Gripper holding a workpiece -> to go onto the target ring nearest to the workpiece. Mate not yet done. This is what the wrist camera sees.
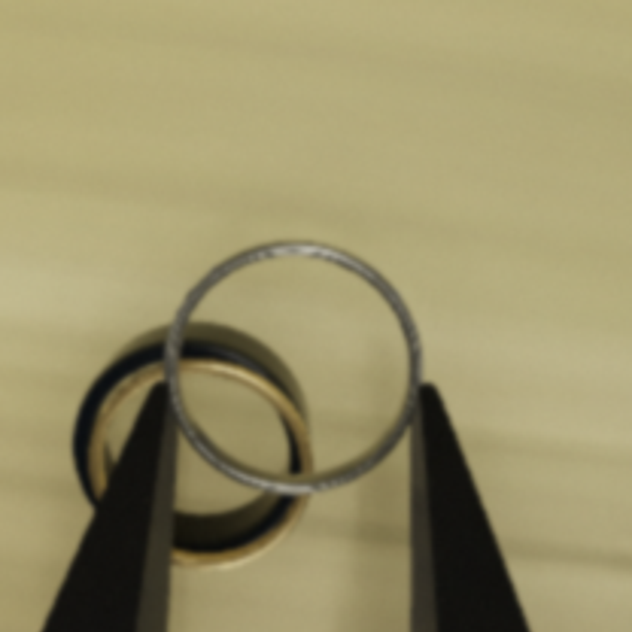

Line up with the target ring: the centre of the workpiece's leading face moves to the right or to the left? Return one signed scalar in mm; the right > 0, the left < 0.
-6
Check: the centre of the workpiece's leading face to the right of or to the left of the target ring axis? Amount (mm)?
6 mm right
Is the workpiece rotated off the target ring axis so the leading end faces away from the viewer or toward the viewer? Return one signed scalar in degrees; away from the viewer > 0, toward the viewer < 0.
3
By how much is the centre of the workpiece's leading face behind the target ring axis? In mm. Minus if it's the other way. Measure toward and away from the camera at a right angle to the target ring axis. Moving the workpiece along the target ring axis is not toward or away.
-14
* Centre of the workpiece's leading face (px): (293, 365)
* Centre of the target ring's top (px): (199, 471)
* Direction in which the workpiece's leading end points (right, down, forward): [0.06, -0.21, 0.98]
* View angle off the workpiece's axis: 15°
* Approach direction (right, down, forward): [0.07, -0.26, 0.96]
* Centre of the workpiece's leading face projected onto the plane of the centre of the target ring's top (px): (295, 341)
